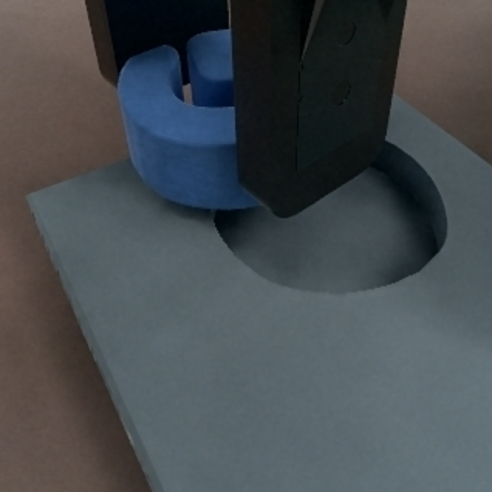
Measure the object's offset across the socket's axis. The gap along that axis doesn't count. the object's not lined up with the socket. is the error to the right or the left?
to the left
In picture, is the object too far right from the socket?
No
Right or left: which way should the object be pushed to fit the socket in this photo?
It should be pushed to the right.
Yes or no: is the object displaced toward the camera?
No
